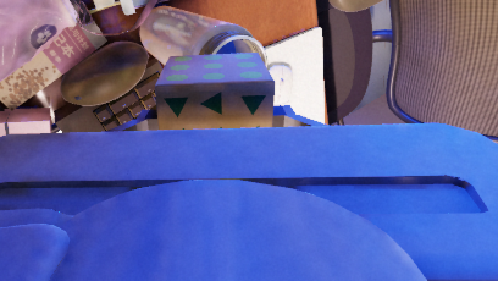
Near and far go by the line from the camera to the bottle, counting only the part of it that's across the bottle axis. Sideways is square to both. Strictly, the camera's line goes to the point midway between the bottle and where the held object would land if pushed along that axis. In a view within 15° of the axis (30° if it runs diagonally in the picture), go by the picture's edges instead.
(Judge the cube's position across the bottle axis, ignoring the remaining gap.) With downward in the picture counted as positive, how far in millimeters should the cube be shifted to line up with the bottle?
-24 mm

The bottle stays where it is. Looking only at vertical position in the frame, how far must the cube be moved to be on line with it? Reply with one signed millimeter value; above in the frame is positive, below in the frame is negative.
+24 mm

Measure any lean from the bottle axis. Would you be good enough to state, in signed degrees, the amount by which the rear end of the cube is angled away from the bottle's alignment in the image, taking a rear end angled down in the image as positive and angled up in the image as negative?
+14°

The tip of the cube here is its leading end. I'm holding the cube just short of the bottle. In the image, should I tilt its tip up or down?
Down

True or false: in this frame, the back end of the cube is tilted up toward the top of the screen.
False

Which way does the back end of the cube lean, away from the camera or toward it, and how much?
Toward the camera, 21 degrees.

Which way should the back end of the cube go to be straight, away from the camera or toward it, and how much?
Away from the camera, 21 degrees.

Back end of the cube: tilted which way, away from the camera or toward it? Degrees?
Toward the camera, 21°

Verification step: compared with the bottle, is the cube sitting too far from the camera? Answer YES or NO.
NO

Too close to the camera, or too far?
Too close.
